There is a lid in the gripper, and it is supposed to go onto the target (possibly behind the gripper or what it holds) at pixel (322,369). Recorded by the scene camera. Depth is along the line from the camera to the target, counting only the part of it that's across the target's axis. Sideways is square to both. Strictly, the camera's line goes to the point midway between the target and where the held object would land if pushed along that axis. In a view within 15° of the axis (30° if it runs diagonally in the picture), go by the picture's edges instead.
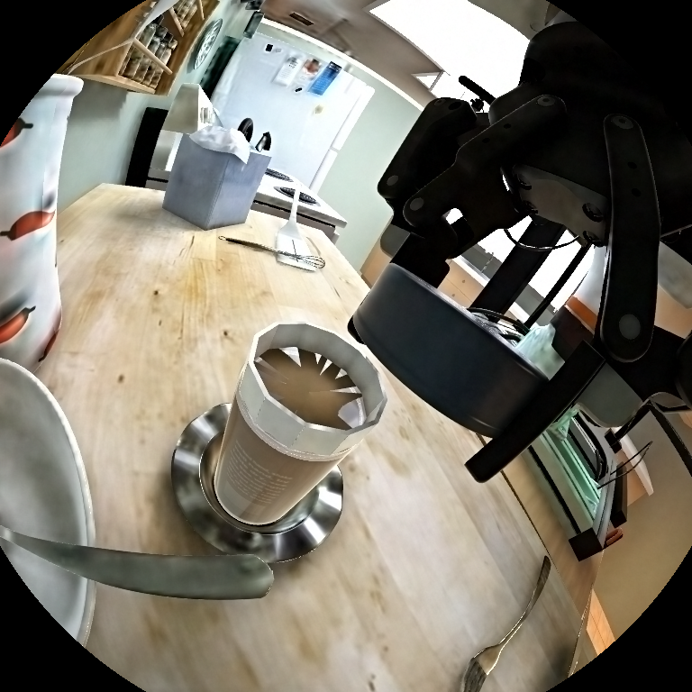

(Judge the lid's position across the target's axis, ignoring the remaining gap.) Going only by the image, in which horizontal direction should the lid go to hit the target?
Leftward
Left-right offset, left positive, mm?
-25.3 mm
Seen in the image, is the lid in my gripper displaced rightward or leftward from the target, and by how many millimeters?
Rightward, 25.3 mm
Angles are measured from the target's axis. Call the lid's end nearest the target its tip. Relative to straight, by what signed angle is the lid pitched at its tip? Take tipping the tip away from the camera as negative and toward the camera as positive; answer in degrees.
+10°
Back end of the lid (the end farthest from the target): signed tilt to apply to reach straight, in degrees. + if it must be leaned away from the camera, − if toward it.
-10°
